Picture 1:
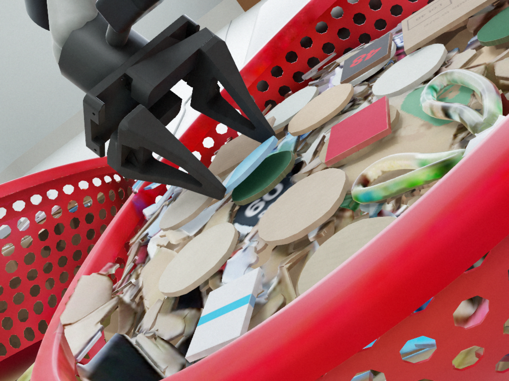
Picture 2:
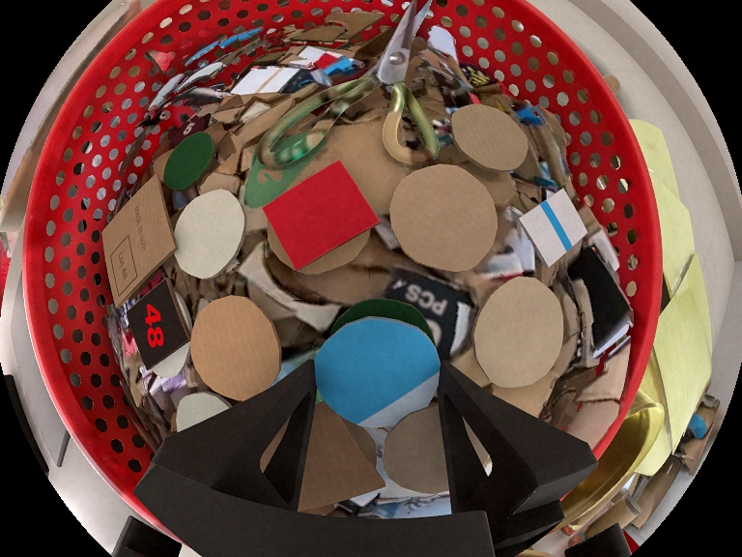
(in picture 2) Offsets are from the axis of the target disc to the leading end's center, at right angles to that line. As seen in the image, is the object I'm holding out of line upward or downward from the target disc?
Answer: downward
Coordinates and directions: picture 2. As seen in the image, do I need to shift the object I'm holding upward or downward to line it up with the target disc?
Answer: upward
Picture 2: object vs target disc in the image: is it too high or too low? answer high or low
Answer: low
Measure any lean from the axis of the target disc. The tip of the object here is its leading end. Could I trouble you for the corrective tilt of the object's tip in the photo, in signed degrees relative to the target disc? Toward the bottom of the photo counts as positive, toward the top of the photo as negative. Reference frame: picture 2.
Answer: +11.2°
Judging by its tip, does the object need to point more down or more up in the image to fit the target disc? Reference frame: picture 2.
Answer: down
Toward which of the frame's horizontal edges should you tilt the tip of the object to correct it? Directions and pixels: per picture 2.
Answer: Toward the bottom edge
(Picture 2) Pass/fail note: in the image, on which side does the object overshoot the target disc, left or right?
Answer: Left
